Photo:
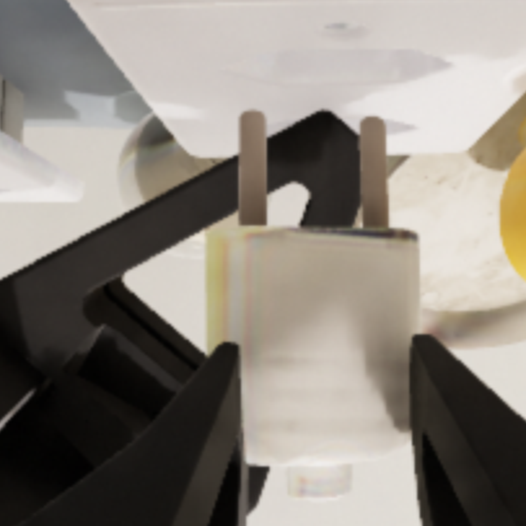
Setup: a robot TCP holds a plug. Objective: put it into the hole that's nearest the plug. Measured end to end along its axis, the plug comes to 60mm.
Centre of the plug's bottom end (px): (313, 113)
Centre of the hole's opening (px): (340, 68)
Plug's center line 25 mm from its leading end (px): (316, 271)
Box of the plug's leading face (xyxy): [238, 106, 387, 120]
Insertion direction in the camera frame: [-0.01, -0.97, 0.23]
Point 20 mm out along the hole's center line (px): (343, 188)
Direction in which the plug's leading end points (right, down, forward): [-0.01, -0.97, 0.24]
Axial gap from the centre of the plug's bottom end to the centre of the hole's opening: 8.4 mm
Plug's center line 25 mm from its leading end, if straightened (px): (316, 271)
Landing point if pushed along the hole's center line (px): (312, 63)
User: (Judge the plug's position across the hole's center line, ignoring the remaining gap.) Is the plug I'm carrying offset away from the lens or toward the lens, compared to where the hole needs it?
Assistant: It's offset toward the lens.
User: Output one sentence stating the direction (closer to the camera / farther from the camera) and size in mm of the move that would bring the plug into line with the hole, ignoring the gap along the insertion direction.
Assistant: Move it 3.2 mm farther from the camera.
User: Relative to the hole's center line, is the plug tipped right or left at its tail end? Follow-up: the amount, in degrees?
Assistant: 0°
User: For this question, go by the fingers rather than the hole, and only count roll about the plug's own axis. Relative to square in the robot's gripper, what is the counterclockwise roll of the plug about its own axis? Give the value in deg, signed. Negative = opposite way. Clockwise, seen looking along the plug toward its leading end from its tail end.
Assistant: -16
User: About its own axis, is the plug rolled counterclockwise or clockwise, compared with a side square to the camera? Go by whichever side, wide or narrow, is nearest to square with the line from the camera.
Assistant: Clockwise
